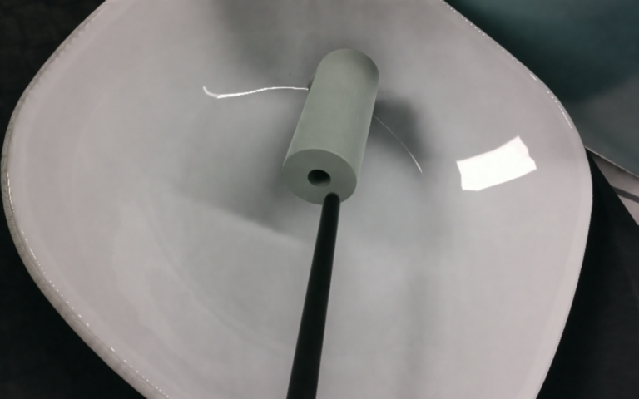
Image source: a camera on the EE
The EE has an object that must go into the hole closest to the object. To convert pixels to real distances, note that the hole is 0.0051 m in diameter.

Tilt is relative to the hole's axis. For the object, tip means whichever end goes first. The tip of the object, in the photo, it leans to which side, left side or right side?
left
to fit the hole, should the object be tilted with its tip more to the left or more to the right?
right
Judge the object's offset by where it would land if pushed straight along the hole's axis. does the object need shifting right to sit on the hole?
no
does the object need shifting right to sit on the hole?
no
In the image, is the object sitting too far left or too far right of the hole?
Right
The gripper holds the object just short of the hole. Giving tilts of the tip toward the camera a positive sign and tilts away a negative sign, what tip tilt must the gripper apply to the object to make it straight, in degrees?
+1.8°
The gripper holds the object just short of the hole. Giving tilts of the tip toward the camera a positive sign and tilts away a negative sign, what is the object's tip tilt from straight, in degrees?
-1.8°
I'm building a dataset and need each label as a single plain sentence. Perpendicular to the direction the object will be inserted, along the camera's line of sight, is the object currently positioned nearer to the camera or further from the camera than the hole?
It is positioned further from the camera.
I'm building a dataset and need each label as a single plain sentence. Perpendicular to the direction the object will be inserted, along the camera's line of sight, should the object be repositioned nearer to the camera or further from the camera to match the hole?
It should be repositioned nearer to the camera.
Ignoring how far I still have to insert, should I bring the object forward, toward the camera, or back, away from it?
I should bring it forward.
